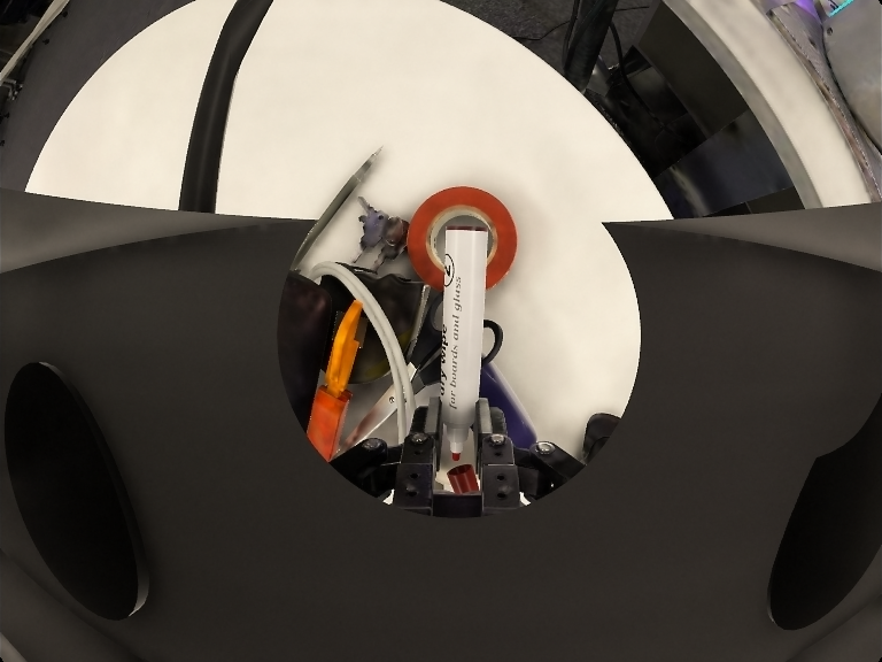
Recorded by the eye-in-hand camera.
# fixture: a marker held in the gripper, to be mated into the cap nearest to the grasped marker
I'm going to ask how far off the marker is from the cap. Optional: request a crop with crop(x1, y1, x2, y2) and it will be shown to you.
crop(410, 400, 530, 520)
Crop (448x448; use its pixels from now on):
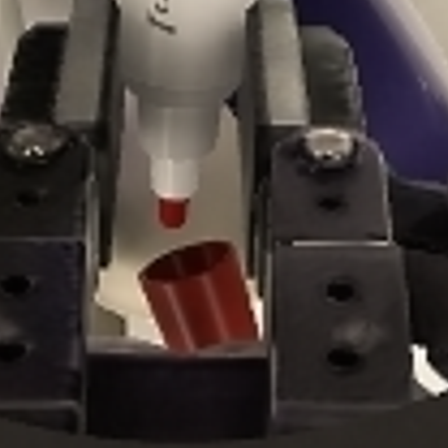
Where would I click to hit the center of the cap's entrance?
(186, 261)
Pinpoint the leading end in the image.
(172, 225)
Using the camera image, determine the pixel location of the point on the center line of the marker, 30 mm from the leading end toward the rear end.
(183, 37)
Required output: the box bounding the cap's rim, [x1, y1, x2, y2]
[145, 242, 227, 280]
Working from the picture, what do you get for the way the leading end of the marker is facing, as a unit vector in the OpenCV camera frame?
[-0.03, 0.97, 0.23]
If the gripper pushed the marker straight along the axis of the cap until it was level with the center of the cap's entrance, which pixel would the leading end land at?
(185, 265)
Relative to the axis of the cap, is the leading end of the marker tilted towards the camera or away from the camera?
away
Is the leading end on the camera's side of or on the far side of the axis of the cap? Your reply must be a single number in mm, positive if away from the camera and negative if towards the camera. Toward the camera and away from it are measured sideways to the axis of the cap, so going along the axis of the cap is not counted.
-2
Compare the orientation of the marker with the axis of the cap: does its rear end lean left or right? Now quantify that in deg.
right, 18°
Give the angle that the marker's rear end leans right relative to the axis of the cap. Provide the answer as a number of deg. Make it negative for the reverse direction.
18
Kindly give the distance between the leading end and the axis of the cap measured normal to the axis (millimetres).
2 mm
